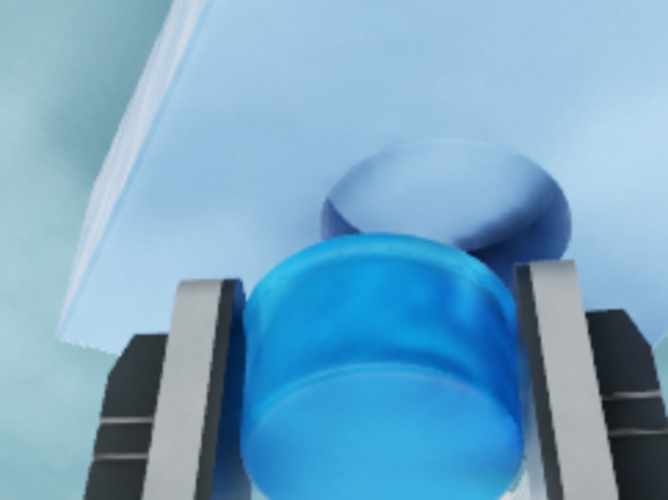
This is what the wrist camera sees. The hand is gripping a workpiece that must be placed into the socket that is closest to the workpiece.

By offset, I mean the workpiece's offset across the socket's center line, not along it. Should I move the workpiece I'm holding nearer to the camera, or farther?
I should move it farther.
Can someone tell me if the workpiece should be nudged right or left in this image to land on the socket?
It should be nudged right.
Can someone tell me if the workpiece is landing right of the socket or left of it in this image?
It's landing left of it.
